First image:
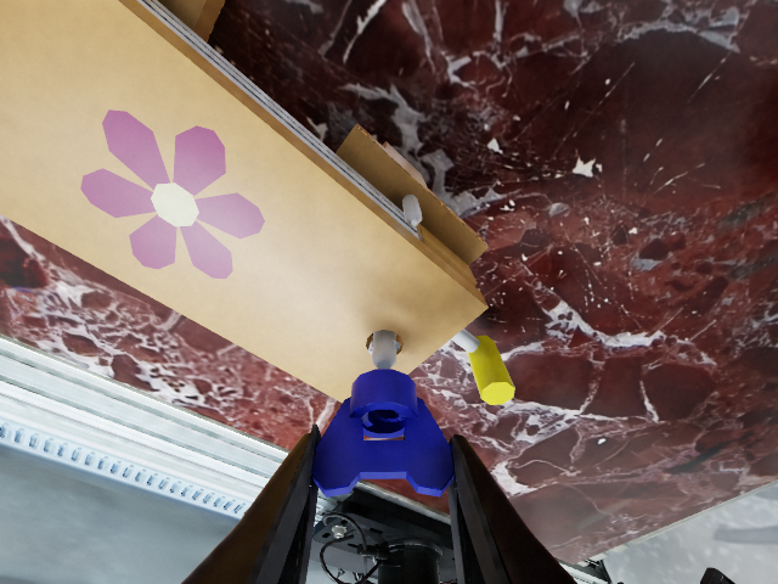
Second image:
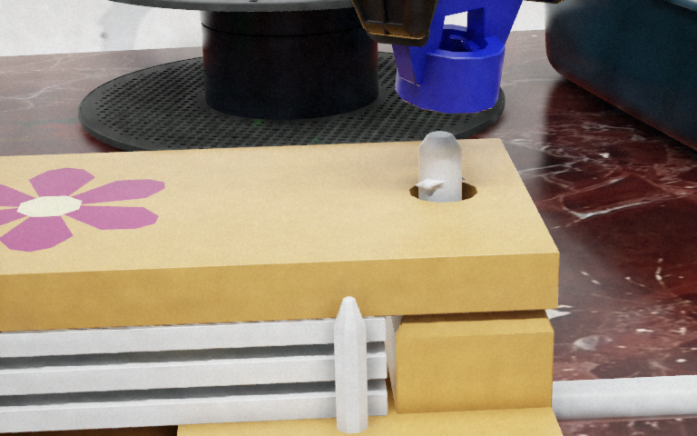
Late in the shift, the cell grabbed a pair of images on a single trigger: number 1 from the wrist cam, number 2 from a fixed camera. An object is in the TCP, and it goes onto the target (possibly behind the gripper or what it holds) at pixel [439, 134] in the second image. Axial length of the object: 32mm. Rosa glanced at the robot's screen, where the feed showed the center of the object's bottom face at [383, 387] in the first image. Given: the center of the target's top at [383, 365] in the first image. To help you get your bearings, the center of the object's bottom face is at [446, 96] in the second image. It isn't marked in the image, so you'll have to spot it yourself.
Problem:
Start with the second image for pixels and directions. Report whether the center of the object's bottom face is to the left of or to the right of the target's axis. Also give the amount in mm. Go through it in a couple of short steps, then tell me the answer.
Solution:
Leading end at [446, 96], target at [439, 134]
Gap along the axis ≈ 8.6 mm
Pushed straight on, it lands at [446, 135]
Its miss has a component of 6.4 px right
Scale that way ≈ 4.73 px/mm
Offset = 6.4 / 4.73 = 1.4 mm
So: Right, 1.4 mm

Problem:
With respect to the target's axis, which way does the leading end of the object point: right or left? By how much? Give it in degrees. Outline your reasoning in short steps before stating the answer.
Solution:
Leading end at [446, 96]
10 mm back along its center line: [451, 50]
If it were straight, that would be at [446, 49]
The difference has a component of 5.4 px right
At about 4.85 px/mm, that's 5.4 / 4.85 = 1.1 mm
Its tail end leans asin(1.1 / 10) = 6° that way, so its leading end points left
So: Left, 6 degrees

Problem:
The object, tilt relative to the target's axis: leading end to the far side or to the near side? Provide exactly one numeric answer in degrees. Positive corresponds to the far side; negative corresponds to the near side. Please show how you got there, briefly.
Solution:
Leading end at [446, 96]
10 mm back along its center line: [451, 50]
If it were straight, that would be at [446, 49]
The difference has a component of 1.1 px to the near side
At about 1.11 px/mm, that's 1.1 / 1.11 = 1.0 mm
Its tail end leans asin(1.0 / 10) = 6° that way, so its leading end points to the far side
So: 6

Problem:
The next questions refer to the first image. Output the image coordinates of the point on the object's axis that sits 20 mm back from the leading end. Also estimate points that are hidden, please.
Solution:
[383, 447]

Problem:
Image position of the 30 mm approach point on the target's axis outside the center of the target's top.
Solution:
[382, 442]

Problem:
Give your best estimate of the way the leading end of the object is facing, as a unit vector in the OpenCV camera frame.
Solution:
[-0.01, -0.63, 0.78]

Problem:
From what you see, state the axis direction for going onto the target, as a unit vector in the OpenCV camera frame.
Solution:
[0.00, -0.50, 0.86]

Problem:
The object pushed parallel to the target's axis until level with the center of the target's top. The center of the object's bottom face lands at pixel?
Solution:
[384, 369]

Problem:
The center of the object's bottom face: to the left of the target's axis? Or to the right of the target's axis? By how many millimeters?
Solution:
Right, 0.1 mm

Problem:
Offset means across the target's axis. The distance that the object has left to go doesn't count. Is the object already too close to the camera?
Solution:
No

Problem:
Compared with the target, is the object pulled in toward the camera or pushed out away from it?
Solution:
Pushed out
